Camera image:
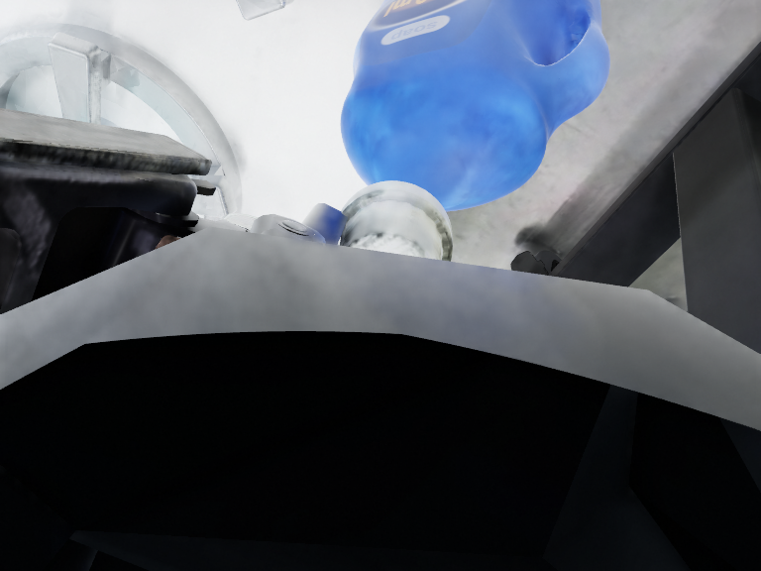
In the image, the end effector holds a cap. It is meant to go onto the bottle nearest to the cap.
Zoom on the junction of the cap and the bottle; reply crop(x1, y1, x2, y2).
crop(280, 100, 540, 360)
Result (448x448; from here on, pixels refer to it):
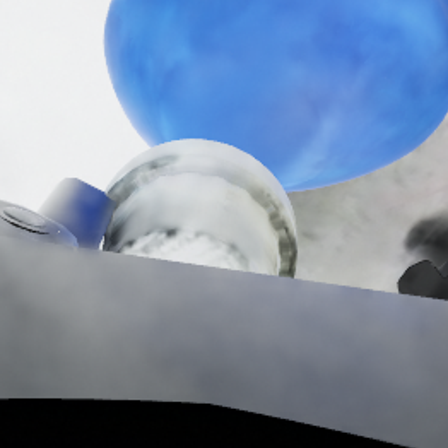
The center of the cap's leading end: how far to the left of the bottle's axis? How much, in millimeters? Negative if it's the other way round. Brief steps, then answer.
Leading end at [195, 236], bottle at [264, 133]
Gap along the axis ≈ 25.1 mm
Pushed straight on, it lands at [238, 126]
Its miss has a component of 26.1 px left
Scale that way ≈ 7.17 px/mm
Offset = 26.1 / 7.17 = 3.6 mm
Answer: 3.6
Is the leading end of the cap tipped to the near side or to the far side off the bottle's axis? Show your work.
Leading end at [195, 236]
10 mm back along its center line: [189, 265]
If it were straight, that would be at [175, 286]
The difference has a component of 21.6 px to the near side
At about 6.18 px/mm, that's 21.6 / 6.18 = 3.5 mm
Its rear end leans asin(3.5 / 10) = 20° that way, so its leading end points to the far side
Answer: far side
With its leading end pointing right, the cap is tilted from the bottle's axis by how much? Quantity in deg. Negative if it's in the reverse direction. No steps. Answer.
-4
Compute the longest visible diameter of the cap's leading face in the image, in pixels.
202
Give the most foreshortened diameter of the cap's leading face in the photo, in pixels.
189
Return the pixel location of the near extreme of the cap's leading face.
[227, 143]
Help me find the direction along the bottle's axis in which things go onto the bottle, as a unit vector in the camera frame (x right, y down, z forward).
[0.25, -0.65, 0.71]
